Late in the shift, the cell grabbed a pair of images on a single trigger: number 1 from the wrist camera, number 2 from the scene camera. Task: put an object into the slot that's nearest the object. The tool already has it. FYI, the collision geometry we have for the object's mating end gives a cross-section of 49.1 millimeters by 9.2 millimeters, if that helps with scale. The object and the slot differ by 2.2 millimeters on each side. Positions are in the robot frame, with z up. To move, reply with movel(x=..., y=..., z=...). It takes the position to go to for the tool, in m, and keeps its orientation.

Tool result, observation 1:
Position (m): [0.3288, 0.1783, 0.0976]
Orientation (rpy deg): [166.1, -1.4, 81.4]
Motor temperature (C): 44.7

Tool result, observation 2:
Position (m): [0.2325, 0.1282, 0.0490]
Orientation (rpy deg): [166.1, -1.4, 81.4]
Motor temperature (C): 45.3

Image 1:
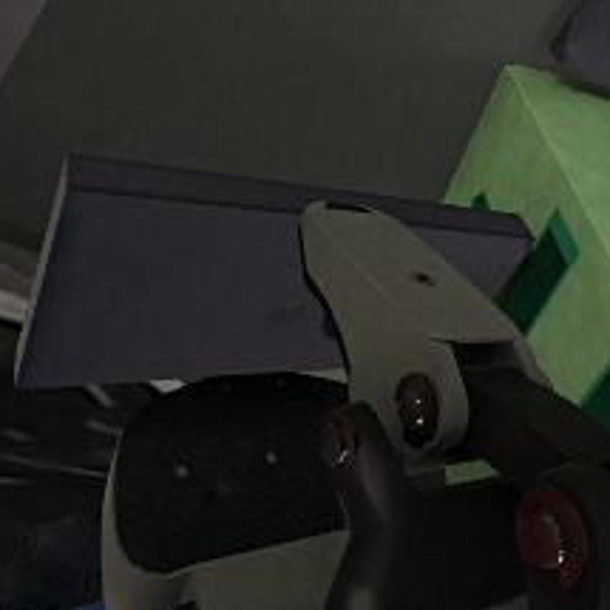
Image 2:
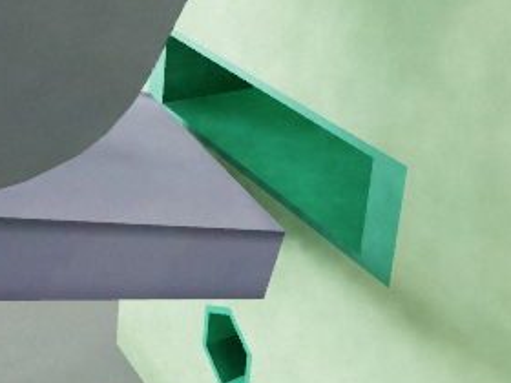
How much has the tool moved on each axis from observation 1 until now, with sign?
[-0.0963, -0.0501, -0.0486]

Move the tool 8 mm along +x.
movel(x=0.2405, y=0.1282, z=0.0490)

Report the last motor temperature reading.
45.3 C
